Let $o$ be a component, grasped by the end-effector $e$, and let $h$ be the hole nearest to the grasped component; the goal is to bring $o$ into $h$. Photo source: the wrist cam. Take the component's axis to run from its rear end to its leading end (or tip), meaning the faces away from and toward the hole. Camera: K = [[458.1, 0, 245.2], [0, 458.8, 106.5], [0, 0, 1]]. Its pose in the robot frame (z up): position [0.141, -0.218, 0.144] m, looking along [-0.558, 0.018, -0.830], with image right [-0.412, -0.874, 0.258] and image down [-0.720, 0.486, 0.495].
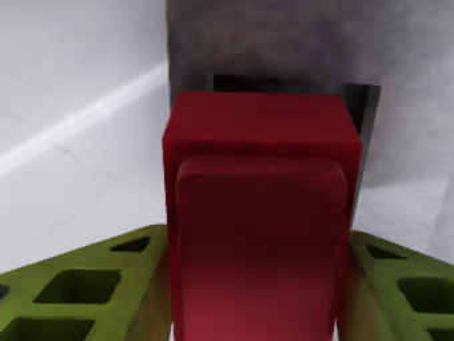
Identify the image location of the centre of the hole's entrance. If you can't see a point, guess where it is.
(280, 205)

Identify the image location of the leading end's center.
(254, 223)

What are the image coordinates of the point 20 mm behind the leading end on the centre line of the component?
(255, 293)

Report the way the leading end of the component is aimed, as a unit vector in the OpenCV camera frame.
[0.00, -0.43, 0.90]

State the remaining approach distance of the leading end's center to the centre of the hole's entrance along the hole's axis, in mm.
9.1 mm

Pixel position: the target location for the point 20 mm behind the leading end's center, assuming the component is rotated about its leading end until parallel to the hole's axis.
(247, 299)

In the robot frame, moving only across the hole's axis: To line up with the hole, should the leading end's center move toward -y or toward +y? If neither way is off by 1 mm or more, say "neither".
-y

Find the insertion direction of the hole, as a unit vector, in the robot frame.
[-0.16, -0.29, -0.94]

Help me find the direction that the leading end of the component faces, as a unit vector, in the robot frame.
[-0.20, -0.19, -0.96]

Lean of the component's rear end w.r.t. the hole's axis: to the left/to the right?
right

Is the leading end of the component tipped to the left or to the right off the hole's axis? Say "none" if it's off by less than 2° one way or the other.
left

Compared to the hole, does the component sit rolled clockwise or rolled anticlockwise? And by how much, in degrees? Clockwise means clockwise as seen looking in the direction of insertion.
anticlockwise, 1°

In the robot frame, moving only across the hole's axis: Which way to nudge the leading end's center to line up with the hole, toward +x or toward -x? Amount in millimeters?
-x, 4.5 mm

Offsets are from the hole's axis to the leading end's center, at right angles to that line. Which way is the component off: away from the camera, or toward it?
toward

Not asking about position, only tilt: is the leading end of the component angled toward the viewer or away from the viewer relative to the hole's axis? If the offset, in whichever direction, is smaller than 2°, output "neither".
away

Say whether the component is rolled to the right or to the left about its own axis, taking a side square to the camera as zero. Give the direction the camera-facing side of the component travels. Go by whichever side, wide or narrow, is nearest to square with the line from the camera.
right
